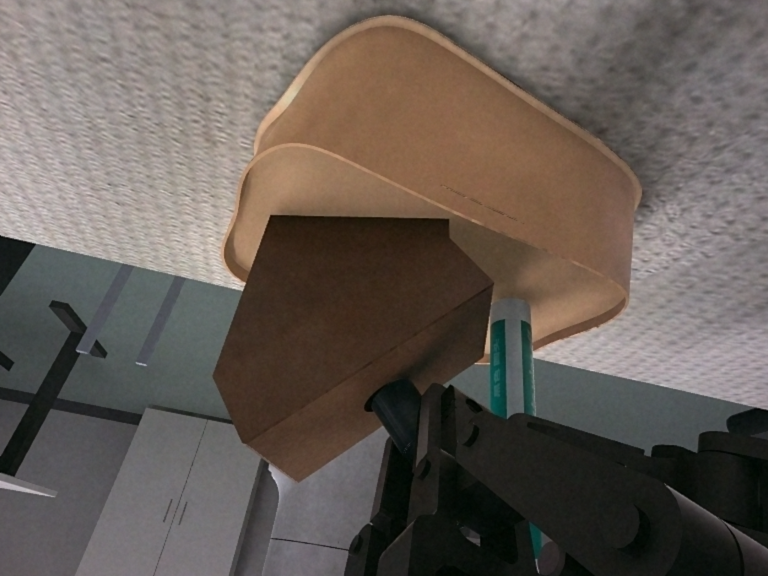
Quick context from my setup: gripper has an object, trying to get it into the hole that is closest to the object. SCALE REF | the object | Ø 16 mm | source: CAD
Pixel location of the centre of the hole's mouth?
(385, 395)
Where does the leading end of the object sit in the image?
(391, 394)
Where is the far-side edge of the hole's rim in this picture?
(390, 402)
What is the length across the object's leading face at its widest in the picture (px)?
48 px
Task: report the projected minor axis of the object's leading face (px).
21 px
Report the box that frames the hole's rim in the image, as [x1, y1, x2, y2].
[363, 378, 406, 412]
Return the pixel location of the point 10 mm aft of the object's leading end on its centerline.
(407, 418)
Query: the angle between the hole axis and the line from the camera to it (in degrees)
69.3°
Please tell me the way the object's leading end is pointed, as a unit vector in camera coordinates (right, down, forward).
[-0.51, -0.61, 0.60]
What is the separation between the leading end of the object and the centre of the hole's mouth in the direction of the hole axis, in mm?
1.6 mm
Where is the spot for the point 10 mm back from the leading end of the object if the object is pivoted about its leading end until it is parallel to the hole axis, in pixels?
(408, 419)
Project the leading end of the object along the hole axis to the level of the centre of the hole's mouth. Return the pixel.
(389, 390)
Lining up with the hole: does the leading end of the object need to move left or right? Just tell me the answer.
left
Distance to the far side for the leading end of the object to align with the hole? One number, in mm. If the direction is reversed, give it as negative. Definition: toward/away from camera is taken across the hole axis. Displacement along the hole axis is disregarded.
+1.6
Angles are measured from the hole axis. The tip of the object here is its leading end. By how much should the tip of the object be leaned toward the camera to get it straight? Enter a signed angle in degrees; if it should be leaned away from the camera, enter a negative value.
5.9°
